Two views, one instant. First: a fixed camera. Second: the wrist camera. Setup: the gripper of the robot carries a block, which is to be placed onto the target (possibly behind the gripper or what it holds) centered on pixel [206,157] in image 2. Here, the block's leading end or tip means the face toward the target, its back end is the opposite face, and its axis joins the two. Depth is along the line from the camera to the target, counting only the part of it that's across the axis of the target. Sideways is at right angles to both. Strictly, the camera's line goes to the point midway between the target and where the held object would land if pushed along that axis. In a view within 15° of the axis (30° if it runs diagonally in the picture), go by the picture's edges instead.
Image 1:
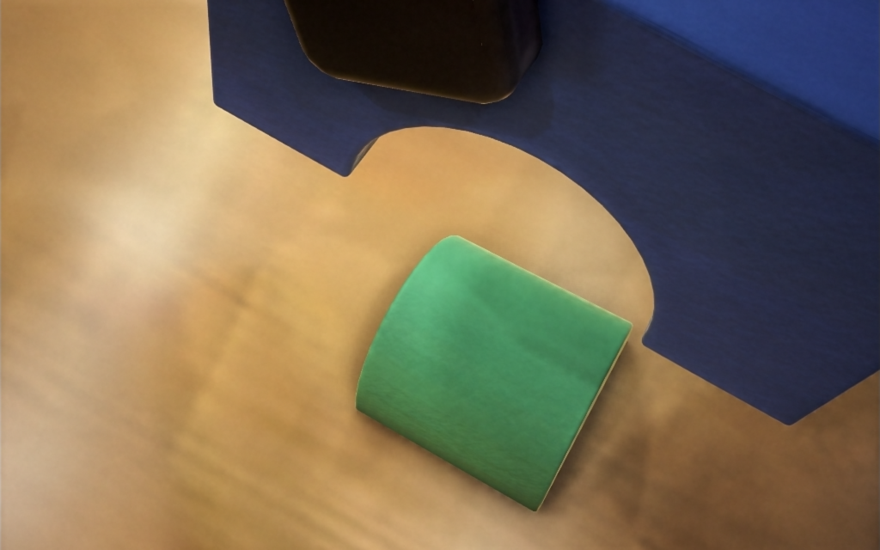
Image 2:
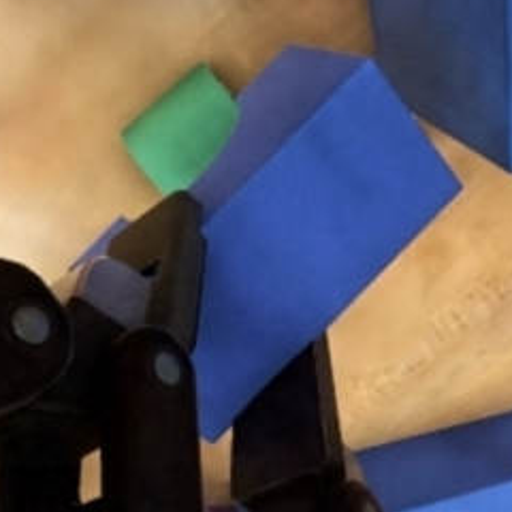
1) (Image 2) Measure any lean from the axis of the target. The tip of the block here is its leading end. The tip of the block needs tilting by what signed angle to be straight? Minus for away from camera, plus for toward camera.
+4°
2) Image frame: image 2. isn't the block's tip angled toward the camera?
no
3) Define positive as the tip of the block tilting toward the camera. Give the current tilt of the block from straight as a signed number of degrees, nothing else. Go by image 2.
-4
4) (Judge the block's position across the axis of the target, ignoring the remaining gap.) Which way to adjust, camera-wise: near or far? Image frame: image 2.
Far.
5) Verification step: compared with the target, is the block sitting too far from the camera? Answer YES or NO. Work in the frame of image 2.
NO
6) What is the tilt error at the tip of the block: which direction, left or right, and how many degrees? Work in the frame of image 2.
Left, 8°
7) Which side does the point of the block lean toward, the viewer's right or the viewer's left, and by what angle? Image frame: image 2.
The viewer's left, 8°
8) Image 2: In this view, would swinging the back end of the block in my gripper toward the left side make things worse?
No
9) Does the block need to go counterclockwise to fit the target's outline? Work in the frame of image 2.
No
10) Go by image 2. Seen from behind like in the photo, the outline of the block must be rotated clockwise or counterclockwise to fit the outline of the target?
clockwise
